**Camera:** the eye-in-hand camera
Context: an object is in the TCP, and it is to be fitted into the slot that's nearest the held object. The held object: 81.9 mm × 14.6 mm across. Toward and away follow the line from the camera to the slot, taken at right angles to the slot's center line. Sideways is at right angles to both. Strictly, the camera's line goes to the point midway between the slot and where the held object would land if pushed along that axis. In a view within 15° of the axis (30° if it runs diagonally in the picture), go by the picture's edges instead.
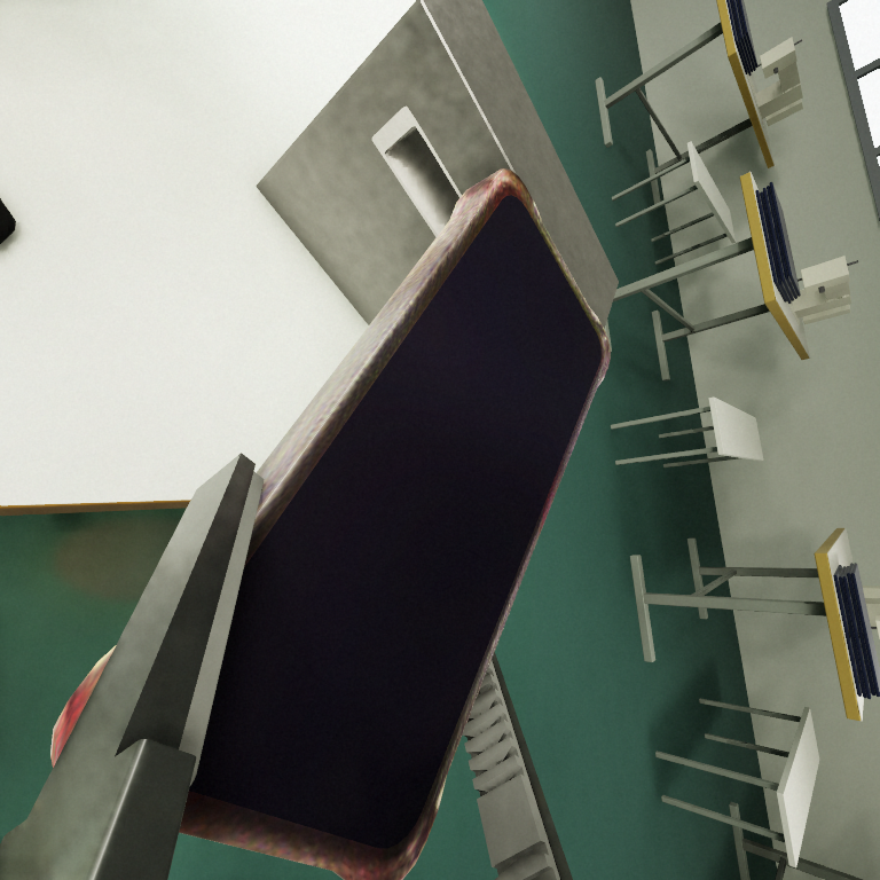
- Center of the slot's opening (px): [465, 243]
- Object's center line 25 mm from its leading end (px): [528, 314]
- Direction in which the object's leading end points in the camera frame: [0.43, -0.77, 0.47]
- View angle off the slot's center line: 33 deg
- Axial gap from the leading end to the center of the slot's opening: 5.3 mm
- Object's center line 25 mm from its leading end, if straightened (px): [534, 307]
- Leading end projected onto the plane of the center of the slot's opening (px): [556, 262]

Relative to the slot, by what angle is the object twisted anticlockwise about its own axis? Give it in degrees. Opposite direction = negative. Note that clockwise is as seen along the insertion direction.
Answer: -1

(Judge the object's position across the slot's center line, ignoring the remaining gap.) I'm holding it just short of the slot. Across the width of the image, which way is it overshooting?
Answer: To the right.

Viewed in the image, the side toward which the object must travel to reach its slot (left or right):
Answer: Left

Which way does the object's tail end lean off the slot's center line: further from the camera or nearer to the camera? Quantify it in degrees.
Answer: Further, 9 deg

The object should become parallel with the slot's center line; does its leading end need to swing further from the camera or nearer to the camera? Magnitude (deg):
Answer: Further, 9 deg
